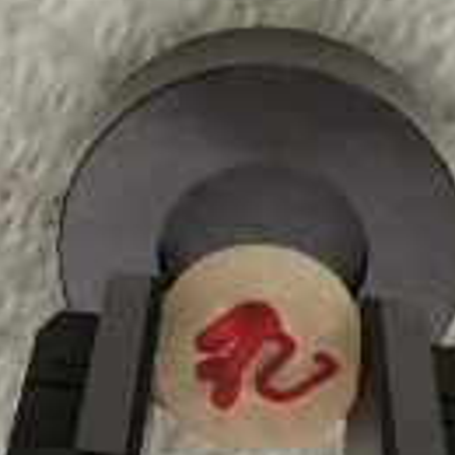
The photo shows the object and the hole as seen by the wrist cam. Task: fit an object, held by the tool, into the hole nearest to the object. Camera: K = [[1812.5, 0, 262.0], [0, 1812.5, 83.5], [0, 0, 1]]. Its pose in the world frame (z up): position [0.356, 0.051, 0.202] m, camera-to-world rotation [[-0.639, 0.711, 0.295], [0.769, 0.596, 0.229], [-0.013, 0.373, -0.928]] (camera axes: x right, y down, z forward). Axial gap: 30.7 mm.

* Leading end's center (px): (259, 323)
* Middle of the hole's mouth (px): (262, 257)
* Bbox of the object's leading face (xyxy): [159, 239, 358, 402]
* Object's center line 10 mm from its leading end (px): (257, 373)
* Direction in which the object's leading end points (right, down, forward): [0.01, -0.47, 0.88]
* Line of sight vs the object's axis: 36°
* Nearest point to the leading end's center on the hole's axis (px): (259, 374)
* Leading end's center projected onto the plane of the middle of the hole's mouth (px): (262, 211)

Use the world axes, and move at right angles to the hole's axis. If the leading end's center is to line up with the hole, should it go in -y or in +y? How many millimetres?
+y, 5 mm

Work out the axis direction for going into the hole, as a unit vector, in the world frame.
[0.00, 0.00, -1.00]

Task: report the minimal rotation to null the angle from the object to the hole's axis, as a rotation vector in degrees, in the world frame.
[4, -5, 0]

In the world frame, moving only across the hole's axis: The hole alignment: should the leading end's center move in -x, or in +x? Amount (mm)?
+x, 5 mm

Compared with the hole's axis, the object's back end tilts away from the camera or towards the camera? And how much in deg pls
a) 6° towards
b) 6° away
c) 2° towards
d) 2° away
b

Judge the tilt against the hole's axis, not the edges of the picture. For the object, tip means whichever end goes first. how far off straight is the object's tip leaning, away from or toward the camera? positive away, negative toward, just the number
-6°

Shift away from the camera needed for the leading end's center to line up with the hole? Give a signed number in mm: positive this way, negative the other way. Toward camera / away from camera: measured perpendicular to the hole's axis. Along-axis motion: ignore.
7

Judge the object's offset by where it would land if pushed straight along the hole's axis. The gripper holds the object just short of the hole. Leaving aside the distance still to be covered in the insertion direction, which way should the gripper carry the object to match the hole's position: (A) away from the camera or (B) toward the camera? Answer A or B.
A
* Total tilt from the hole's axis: 6°
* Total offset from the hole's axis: 7 mm
